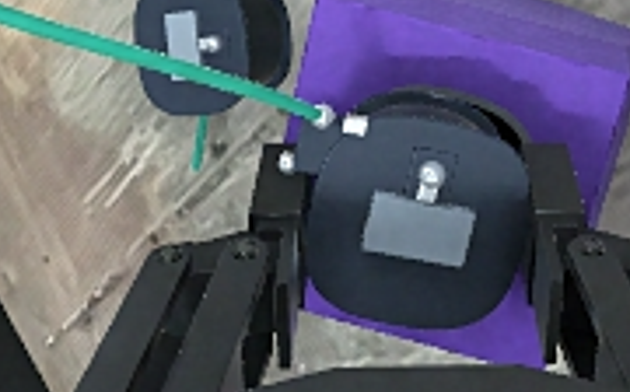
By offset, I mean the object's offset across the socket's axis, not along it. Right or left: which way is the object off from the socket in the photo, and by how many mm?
Left, 4.2 mm
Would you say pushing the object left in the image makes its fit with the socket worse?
Yes
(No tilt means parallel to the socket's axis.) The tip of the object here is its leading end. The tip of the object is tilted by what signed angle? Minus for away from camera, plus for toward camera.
-4°
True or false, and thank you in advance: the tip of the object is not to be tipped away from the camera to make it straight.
True
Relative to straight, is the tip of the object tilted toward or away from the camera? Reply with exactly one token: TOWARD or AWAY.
AWAY
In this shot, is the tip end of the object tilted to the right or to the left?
It's tilted to the left.
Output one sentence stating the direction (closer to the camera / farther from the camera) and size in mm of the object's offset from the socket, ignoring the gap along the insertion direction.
The object is 1.8 mm closer to the camera.
